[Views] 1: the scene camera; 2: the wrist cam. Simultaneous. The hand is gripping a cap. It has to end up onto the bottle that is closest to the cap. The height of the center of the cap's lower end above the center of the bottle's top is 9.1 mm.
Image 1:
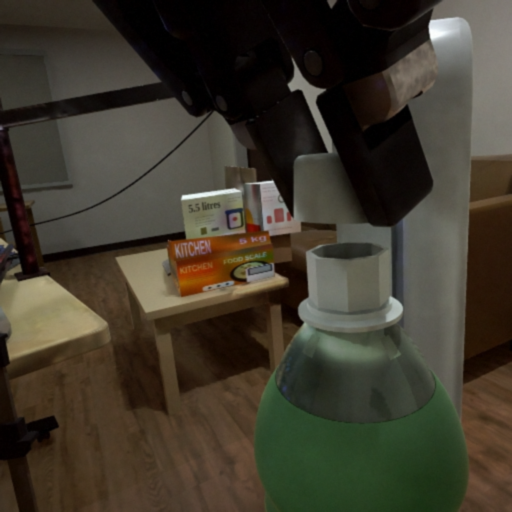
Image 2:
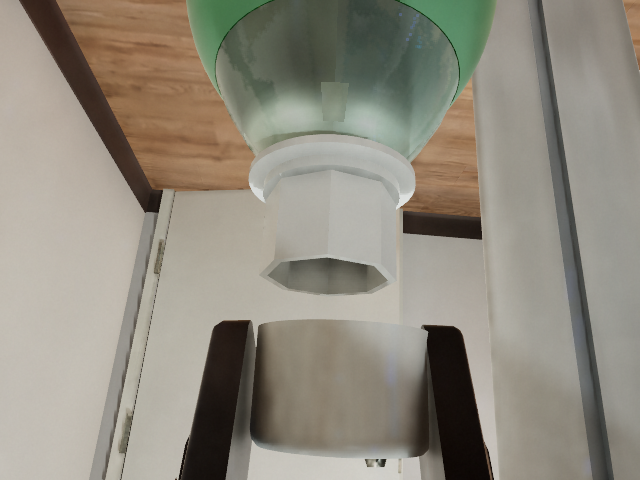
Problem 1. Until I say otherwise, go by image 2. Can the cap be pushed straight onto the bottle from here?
No. Tilt the cap's tail end 5° nearer to the camera, pivoting on its leading end. Move the cap 3 mm to the left and 2 mm nearer to the camera. Then slide it straight on.
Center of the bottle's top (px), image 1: [346, 249]
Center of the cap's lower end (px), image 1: [342, 218]
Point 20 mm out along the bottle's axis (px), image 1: [344, 183]
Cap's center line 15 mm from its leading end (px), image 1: [343, 169]
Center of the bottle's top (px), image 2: [327, 278]
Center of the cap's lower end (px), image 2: [343, 332]
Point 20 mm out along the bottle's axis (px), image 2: [321, 394]
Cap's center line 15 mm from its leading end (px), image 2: [340, 422]
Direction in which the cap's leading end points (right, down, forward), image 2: [0.05, -0.95, 0.29]
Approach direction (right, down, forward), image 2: [0.06, -0.93, 0.38]
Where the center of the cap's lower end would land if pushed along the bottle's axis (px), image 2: [345, 282]
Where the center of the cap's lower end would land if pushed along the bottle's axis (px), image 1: [343, 247]
